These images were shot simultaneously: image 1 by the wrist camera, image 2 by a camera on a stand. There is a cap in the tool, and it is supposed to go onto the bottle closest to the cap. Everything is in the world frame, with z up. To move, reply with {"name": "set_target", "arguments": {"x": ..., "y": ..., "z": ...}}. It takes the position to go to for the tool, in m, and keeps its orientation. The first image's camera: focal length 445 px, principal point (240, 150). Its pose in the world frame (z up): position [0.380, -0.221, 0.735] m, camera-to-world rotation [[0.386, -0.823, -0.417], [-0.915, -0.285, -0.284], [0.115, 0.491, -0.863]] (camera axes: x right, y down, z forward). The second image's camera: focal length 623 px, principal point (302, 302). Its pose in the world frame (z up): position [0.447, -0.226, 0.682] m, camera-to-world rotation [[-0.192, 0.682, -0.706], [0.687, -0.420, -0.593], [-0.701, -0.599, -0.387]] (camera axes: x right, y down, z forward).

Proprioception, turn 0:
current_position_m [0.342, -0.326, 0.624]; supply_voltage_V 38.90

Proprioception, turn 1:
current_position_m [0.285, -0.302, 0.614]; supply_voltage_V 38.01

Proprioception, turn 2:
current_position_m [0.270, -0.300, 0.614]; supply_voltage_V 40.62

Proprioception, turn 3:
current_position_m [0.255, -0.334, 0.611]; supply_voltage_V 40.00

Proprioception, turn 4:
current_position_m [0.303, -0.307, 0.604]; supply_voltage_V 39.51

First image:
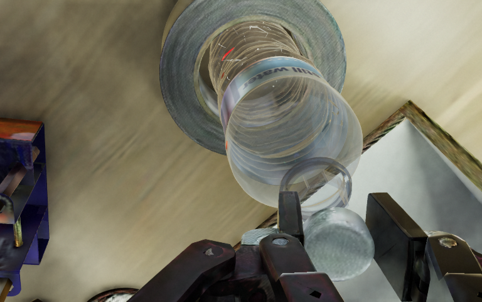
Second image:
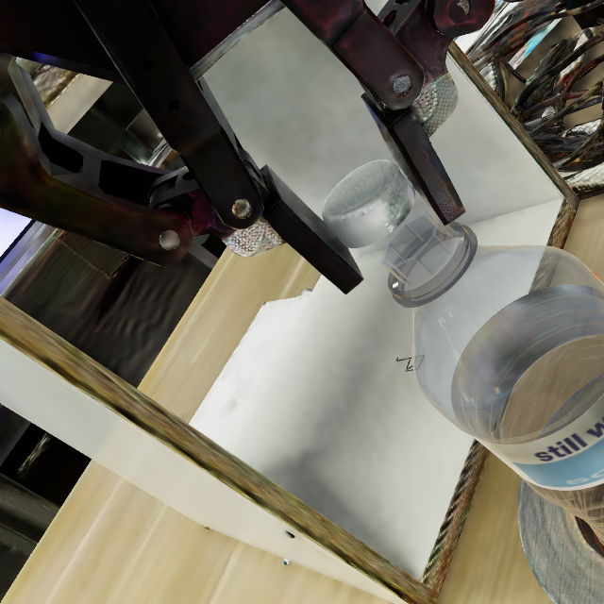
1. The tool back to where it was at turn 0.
{"name": "set_target", "arguments": {"x": 0.342, "y": -0.326, "z": 0.624}}
